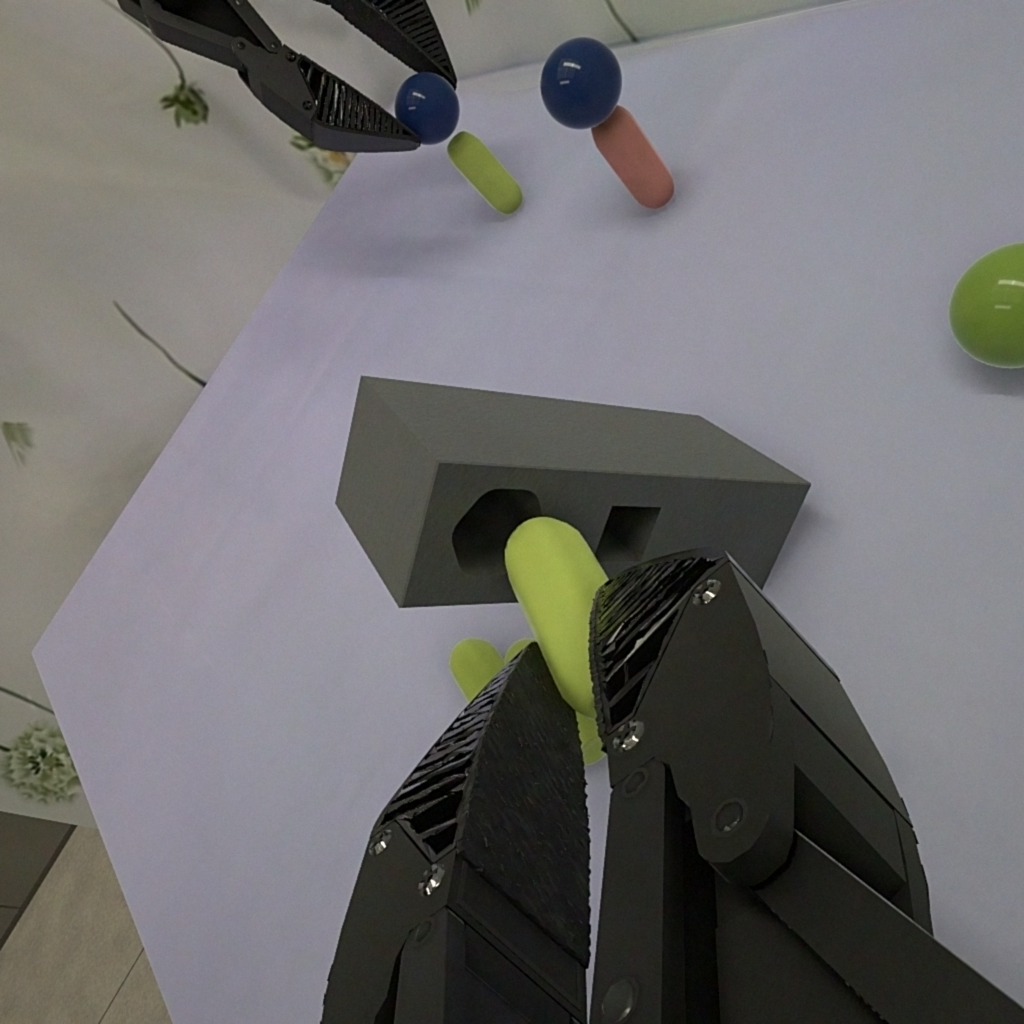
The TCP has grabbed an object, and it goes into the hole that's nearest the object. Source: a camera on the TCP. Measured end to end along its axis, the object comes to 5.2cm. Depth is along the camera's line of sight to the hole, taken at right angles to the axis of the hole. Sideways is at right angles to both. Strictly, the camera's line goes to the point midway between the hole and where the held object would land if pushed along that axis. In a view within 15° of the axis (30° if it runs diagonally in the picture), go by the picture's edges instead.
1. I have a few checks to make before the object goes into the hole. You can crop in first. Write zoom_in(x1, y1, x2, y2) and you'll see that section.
zoom_in(430, 400, 690, 660)
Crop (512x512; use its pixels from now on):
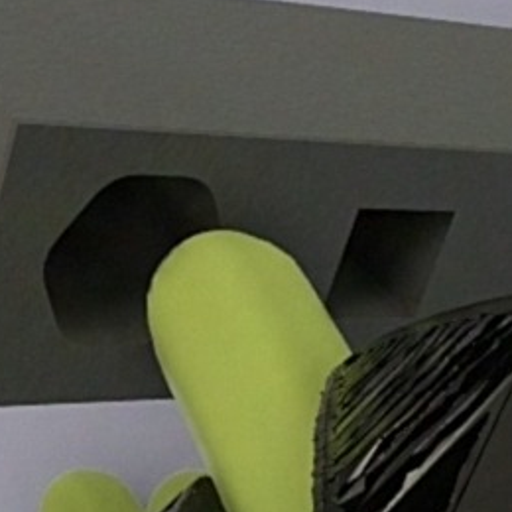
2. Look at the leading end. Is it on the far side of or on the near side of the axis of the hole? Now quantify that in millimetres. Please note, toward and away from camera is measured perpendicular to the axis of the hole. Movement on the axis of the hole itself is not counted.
Far side, 6.4 mm
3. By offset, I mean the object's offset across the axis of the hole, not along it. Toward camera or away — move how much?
6.4 mm toward the camera.
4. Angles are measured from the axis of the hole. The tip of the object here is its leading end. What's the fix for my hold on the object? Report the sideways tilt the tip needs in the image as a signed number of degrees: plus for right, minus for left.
-11°
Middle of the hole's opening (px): (136, 262)
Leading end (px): (206, 272)
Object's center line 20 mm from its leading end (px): (261, 377)
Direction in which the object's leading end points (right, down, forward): [-0.29, -0.58, 0.76]
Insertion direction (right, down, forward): [-0.45, -0.48, 0.75]
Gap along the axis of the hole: 3.1 mm
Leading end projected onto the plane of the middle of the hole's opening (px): (194, 260)
